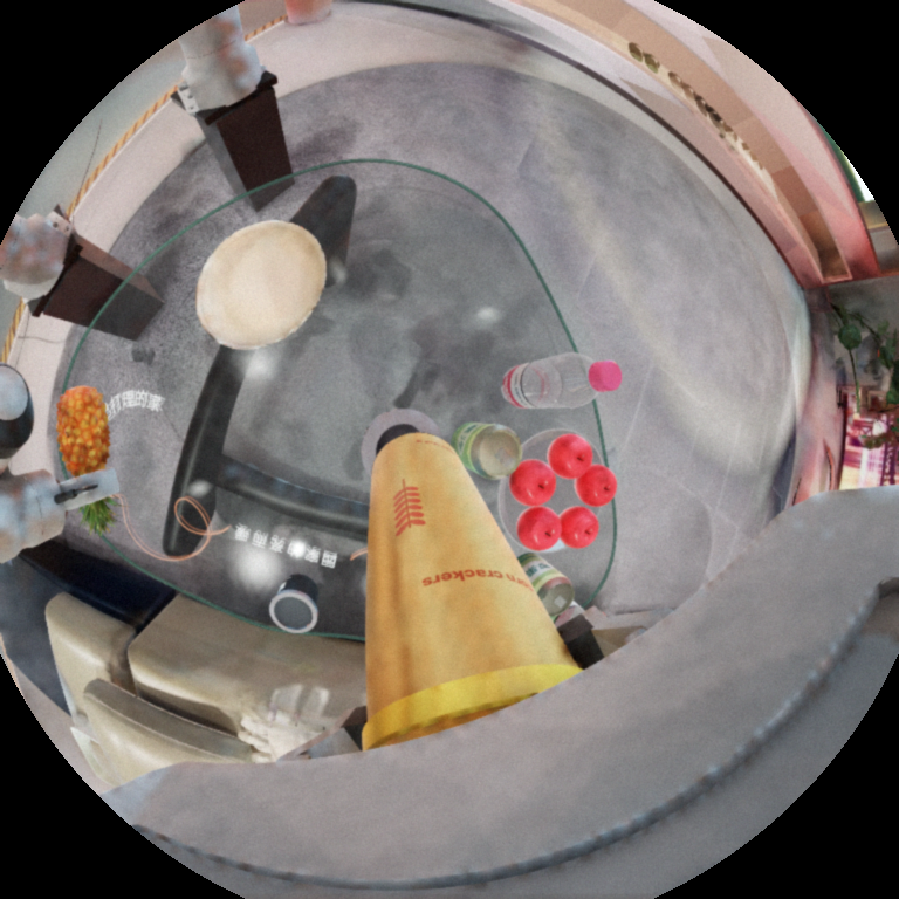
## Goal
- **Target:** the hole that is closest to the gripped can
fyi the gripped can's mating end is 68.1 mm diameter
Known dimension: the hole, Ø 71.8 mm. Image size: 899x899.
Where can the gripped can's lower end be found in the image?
(416, 475)

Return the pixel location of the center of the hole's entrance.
(403, 451)

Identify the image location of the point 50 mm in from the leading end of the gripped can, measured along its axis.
(424, 507)

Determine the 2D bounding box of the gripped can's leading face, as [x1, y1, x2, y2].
[371, 431, 461, 514]

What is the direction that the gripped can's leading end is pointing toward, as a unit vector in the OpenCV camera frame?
[-0.18, -0.34, 0.92]

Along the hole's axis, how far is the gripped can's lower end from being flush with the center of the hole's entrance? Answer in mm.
Can't tell exactly from nearly end-on: about 157 to 202 mm. A side view would settle it.

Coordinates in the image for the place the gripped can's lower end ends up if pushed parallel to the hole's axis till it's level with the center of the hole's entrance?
(395, 449)

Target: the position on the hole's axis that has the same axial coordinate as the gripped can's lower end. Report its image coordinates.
(431, 479)

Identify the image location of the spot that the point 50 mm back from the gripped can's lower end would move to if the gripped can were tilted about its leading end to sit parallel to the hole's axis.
(429, 489)

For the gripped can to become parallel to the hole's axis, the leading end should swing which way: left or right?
left

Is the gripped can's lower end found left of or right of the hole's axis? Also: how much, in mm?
left, 11 mm

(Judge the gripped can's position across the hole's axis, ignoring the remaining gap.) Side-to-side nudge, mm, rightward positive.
11 mm

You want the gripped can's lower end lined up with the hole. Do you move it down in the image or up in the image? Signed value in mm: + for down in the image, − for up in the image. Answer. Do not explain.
4

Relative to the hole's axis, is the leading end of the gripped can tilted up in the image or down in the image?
up

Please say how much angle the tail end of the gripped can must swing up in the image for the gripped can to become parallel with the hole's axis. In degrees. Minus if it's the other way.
13.4
